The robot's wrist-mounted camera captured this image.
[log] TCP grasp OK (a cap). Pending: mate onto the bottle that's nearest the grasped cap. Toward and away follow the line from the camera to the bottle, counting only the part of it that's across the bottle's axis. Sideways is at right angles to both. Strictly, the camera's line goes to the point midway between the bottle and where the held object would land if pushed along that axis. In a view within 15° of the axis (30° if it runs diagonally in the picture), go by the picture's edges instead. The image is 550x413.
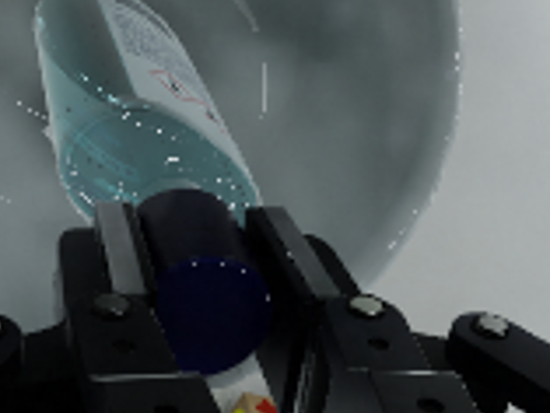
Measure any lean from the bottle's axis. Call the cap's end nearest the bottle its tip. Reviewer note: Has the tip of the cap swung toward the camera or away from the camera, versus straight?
The tip has swung 5° away from the camera.
